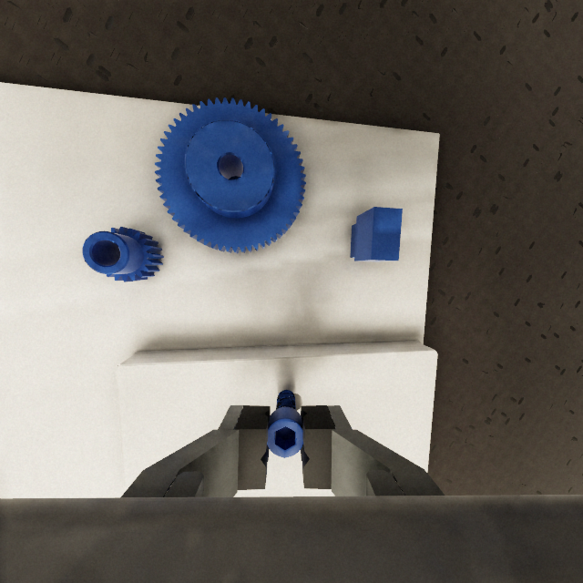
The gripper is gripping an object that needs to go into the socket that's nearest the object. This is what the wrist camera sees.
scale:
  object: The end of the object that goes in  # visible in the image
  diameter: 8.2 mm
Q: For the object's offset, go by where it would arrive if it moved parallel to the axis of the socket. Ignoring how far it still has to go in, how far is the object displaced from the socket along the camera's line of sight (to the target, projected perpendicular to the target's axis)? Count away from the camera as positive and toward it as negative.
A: -4.5 mm
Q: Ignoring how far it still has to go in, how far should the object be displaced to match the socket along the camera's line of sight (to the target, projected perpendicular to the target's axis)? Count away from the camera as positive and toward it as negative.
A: +4.5 mm
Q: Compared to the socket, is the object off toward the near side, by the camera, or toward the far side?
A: Toward the near side, 4.5 mm.
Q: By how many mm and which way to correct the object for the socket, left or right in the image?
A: 2.7 mm right
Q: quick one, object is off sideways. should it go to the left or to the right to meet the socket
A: to the right
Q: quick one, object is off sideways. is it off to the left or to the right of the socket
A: to the left
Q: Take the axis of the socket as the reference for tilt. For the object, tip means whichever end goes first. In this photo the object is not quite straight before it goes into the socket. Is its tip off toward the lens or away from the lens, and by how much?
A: Away from the lens, 9°
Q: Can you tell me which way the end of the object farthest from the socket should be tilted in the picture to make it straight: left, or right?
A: Right
